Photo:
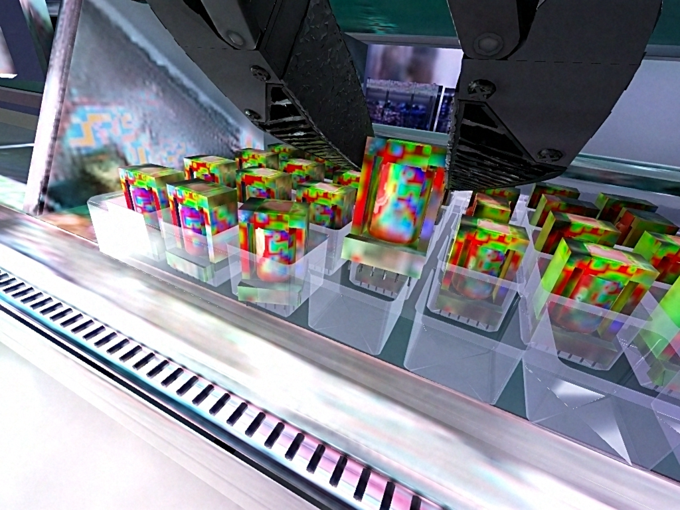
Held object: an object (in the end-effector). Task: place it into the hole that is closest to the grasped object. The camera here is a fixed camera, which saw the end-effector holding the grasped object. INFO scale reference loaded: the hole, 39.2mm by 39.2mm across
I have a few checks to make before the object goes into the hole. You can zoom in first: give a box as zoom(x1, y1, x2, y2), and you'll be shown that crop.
zoom(260, 80, 580, 400)
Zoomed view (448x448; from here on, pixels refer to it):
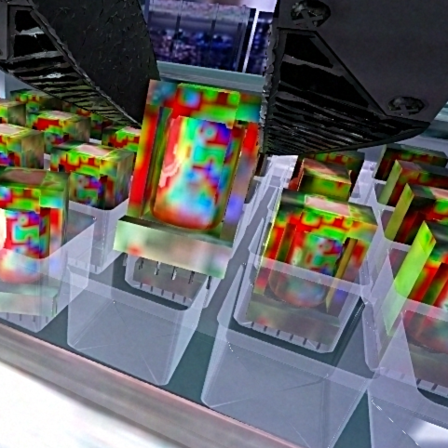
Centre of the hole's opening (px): (146, 261)
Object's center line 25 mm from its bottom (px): (191, 184)
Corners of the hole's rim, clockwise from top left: (63, 268), (118, 223), (220, 254), (186, 313)
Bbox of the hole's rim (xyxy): [63, 223, 220, 313]
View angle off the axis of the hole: 60°
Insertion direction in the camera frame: [-0.10, 0.87, 0.47]
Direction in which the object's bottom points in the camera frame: [-0.16, 0.93, 0.34]
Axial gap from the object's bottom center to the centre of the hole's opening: 3.8 mm
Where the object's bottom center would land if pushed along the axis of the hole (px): (172, 270)

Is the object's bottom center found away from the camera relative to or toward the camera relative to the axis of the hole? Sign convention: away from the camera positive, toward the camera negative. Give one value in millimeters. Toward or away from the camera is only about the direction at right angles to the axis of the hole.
-3.3

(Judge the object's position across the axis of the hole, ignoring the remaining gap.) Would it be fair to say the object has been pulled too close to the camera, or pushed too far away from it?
pulled

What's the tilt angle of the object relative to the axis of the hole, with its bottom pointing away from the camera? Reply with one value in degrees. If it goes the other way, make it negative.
-9

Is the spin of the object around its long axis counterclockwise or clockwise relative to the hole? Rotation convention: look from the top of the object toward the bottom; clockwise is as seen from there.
Counterclockwise

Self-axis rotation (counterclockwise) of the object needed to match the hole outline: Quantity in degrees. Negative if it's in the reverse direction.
-6

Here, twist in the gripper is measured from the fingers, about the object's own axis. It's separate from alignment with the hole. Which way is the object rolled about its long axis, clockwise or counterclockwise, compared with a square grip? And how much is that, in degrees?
6° counterclockwise

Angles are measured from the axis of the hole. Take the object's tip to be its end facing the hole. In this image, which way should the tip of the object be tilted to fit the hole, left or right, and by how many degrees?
Right, 2 degrees

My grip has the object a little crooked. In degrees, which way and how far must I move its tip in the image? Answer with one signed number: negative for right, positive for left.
-2°

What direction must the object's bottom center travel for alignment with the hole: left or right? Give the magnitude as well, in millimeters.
8.9 mm left
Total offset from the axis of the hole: 9.5 mm
